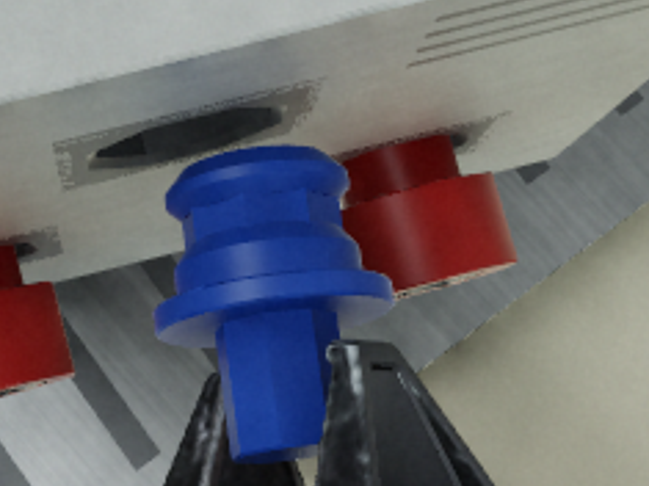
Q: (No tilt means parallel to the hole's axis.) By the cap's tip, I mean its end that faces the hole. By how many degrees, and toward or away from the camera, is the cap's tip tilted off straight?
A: 6 degrees, away from the camera.
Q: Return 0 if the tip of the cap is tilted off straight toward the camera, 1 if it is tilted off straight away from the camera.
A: 1
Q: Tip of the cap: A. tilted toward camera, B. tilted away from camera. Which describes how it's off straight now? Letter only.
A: B
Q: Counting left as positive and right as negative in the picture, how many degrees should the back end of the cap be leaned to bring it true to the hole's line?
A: -7°
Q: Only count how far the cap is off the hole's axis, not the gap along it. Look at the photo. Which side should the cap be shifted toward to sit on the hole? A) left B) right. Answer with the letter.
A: A
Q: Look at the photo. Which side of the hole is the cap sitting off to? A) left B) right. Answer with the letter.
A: B
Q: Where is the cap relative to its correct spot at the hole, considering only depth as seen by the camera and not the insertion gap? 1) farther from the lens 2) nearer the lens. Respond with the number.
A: 2
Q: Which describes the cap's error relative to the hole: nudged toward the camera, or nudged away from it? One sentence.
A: It's nudged toward the camera.
